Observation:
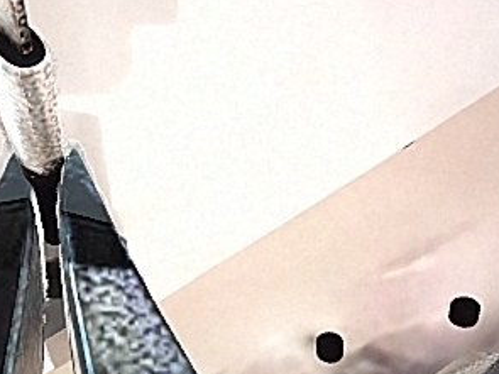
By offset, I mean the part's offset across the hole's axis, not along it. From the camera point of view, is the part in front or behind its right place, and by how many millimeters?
In front, 4.7 mm
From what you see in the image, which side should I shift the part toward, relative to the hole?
The left
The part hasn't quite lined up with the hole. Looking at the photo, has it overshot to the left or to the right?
It has overshot to the right.
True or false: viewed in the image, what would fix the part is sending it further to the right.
False
